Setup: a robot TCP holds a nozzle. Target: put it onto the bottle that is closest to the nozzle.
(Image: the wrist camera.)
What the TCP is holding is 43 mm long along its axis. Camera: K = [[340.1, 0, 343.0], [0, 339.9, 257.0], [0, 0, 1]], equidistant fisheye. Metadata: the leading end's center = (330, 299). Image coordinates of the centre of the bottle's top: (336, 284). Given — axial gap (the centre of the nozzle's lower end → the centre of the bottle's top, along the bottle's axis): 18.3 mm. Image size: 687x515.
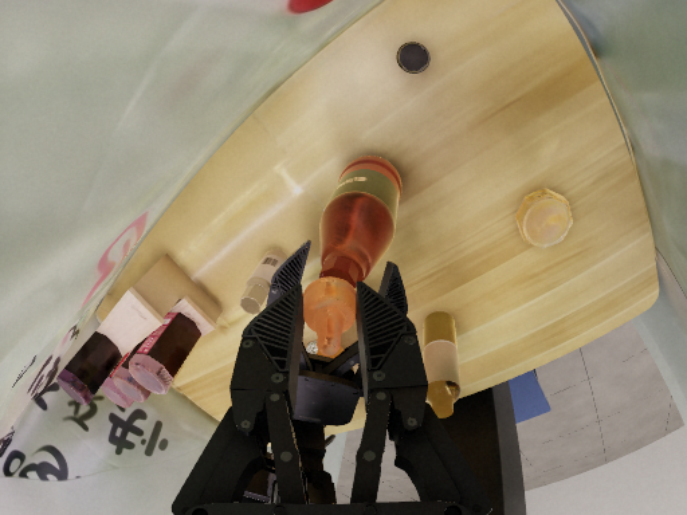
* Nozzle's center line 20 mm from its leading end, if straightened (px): (322, 321)
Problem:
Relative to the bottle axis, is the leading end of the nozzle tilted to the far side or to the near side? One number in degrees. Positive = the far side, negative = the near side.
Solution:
4.4
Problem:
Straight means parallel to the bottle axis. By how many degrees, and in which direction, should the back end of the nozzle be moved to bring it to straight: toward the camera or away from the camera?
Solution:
4.4°, away from the camera
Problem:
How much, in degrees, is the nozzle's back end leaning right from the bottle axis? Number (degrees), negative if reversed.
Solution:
10.6
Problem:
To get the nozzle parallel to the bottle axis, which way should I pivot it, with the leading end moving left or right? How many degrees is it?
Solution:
10.6° right
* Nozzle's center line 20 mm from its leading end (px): (329, 321)
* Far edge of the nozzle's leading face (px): (323, 319)
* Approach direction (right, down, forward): [0.18, -0.52, 0.83]
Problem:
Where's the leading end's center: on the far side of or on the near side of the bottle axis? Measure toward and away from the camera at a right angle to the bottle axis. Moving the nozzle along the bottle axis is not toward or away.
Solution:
Near side
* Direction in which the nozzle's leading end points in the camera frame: [-0.02, -0.51, 0.86]
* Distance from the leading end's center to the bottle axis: 2 mm
